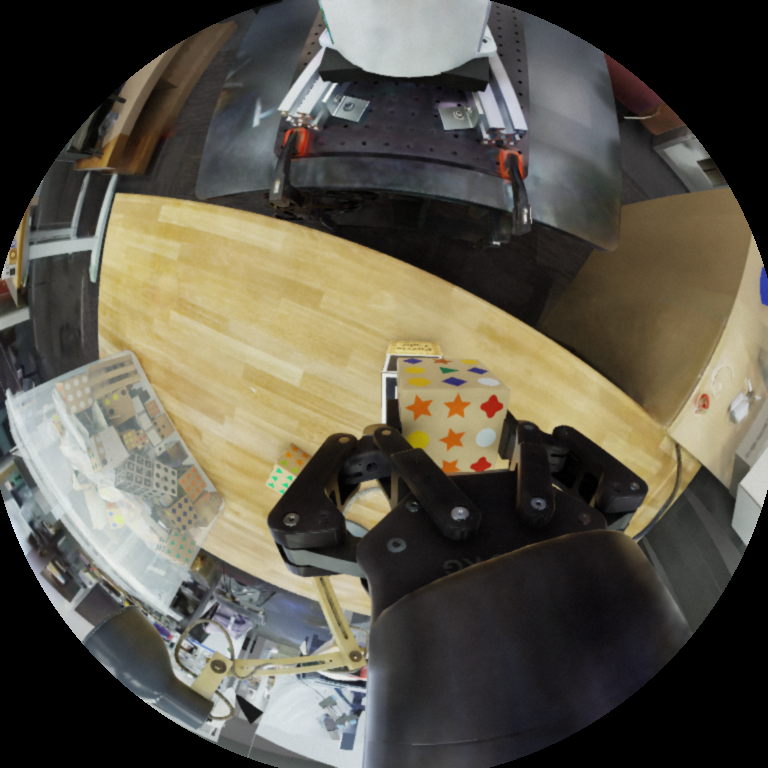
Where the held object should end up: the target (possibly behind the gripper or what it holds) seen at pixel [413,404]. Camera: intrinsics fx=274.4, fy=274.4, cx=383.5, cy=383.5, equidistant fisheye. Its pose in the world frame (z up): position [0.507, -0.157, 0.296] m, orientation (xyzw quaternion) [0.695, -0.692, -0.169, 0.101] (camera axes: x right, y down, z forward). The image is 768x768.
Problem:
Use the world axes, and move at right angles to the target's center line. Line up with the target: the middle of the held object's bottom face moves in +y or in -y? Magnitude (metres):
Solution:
+y, 0.0154 m
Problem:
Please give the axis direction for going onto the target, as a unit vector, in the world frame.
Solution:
[0.00, 0.00, -1.00]
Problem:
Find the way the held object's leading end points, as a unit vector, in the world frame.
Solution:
[-0.03, 0.07, -1.00]
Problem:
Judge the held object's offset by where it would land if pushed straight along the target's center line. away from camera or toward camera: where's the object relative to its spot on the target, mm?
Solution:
toward camera, 20.1 mm
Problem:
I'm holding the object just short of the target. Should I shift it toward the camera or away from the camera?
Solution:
I should shift it away from the camera.
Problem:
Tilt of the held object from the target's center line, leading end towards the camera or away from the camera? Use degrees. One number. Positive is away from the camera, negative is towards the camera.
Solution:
1
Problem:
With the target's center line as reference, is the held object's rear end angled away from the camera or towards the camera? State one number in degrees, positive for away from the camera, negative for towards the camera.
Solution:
-1
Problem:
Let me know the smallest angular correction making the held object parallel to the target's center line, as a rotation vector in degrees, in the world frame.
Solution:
[-4, -2, 0]
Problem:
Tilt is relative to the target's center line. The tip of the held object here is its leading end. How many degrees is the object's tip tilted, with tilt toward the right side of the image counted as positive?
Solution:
-4°
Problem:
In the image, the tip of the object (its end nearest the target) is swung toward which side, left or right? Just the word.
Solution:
left
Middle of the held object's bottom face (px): (436, 396)
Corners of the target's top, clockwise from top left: (381, 372), (449, 374), (443, 433), (381, 430)
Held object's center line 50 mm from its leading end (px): (450, 432)
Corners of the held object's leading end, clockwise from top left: (397, 357), (479, 358), (469, 431), (396, 431)
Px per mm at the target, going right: 1.2
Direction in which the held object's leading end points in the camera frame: [0.02, -0.35, 0.94]
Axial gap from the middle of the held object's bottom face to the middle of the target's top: 0.0321 m
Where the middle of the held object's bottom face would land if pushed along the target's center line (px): (433, 380)
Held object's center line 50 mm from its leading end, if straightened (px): (443, 434)
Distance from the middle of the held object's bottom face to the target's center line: 0.0270 m
